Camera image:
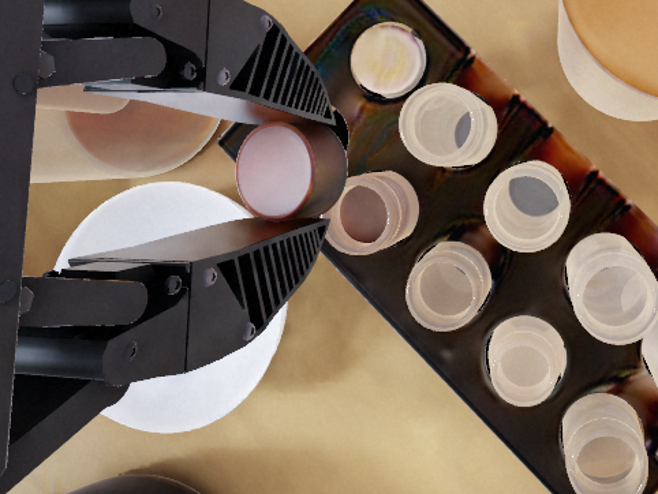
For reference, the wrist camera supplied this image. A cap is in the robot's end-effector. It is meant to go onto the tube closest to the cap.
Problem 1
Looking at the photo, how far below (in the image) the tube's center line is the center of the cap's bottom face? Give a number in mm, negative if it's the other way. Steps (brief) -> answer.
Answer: Leading end at [307, 169], tube at [355, 216]
Gap along the axis ≈ 14.9 mm
Pushed straight on, it lands at [325, 168]
Its miss has a component of 53.0 px toward the top of the picture
Scale that way ≈ 2.93 px/mm
Offset = 53.0 / 2.93 = 18.1 mm
Final answer: -18.1
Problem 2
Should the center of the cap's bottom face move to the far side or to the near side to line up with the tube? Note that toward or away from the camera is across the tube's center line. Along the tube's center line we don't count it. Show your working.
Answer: Leading end at [307, 169], tube at [355, 216]
Gap along the axis ≈ 14.9 mm
Pushed straight on, it lands at [325, 168]
Its miss has a component of 22.3 px to the far side
Scale that way ≈ 2.87 px/mm
Offset = 22.3 / 2.87 = 7.8 mm
Final answer: Near side
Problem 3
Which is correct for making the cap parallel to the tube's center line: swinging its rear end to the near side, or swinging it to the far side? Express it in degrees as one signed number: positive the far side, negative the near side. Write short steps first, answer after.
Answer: Leading end at [307, 169]
10 mm back along its center line: [285, 170]
If it were straight, that would be at [293, 170]
The difference has a component of 8.5 px to the far side
At about 3.24 px/mm, that's 8.5 / 3.24 = 2.6 mm
Its rear end leans asin(2.6 / 10) = 15° that way, so its leading end points to the near side
Final answer: -15
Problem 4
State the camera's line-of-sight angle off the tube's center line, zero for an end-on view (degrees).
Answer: 20°
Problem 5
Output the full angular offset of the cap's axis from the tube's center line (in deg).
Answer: 15°
